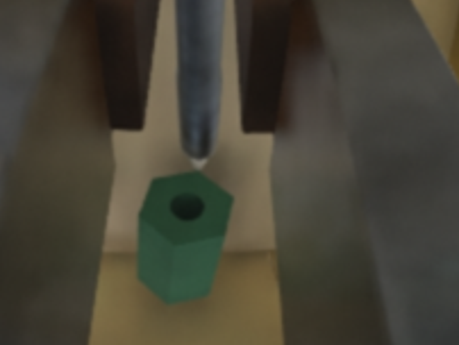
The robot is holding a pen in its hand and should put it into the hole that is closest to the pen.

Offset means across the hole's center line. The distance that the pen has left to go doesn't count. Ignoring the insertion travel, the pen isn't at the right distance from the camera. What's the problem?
It's too far from the camera.
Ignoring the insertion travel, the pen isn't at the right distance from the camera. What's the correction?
Bring it closer to the camera.
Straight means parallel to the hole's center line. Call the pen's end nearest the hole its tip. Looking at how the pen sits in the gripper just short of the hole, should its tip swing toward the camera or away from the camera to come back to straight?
Its tip should swing 15° toward the camera.
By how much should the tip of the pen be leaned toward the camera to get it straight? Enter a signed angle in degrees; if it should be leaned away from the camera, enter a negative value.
15°
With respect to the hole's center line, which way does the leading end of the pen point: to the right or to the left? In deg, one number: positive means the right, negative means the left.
3
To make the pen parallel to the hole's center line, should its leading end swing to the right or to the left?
Left
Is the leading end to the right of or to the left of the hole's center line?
Right
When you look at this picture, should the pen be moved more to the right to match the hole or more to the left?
left
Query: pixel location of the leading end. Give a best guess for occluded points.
(198, 168)
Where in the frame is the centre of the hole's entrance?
(187, 206)
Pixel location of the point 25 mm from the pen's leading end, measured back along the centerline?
(198, 137)
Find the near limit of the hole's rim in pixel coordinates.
(185, 220)
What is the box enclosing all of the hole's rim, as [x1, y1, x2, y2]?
[170, 193, 204, 220]
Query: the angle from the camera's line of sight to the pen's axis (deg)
22
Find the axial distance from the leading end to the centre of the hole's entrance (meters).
0.018
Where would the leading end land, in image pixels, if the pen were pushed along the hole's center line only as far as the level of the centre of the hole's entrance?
(194, 198)
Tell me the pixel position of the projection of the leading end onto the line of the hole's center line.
(191, 177)
